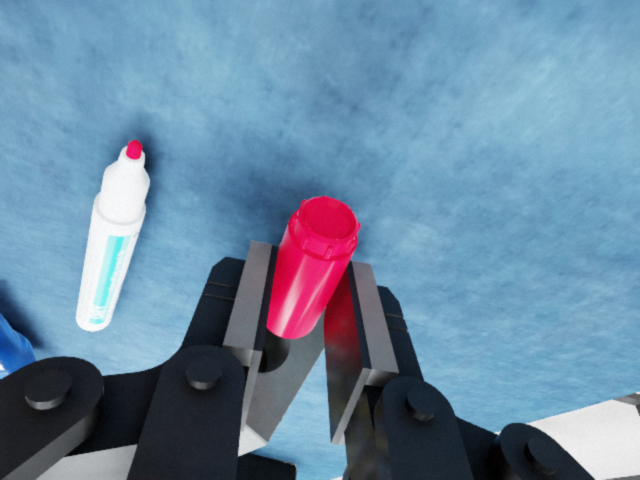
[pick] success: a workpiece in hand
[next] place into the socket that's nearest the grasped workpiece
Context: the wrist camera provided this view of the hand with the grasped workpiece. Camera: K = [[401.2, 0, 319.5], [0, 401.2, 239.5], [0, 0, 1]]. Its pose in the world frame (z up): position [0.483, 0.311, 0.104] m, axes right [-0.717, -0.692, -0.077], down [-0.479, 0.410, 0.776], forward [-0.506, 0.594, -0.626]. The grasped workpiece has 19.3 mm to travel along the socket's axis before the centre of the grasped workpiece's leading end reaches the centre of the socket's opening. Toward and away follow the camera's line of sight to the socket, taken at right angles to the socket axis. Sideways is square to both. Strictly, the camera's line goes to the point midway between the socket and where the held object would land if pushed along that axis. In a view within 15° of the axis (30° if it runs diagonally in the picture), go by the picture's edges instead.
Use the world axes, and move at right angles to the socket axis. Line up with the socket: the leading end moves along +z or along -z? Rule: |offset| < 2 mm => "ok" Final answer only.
ok

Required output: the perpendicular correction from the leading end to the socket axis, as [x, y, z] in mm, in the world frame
[0.8, 0.2, 1.6]

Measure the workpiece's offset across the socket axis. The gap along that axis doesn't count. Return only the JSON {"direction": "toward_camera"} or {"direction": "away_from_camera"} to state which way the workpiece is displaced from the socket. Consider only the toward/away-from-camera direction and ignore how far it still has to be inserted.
{"direction": "away_from_camera"}

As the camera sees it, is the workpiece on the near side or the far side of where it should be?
the far side

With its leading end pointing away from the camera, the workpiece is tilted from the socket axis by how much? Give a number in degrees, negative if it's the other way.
+8

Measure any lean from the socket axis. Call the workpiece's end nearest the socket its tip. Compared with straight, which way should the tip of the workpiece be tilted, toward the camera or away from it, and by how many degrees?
Toward the camera, 8°

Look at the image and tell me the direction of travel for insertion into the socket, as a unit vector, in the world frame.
[-0.25, 0.97, 0.00]

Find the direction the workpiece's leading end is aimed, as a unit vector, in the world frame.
[-0.49, 0.87, 0.01]

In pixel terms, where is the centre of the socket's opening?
(260, 339)

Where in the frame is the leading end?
(289, 312)

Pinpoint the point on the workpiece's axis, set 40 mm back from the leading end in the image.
(325, 228)

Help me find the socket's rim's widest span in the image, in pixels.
66 px

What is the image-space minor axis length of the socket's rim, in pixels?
59 px

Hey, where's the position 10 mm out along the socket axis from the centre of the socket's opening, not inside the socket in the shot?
(272, 328)

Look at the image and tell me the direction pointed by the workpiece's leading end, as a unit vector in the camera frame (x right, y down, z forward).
[-0.26, 0.60, 0.76]

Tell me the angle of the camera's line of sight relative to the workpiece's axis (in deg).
30°

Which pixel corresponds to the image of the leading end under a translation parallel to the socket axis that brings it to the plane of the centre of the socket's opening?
(263, 335)

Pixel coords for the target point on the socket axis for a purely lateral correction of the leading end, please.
(285, 316)
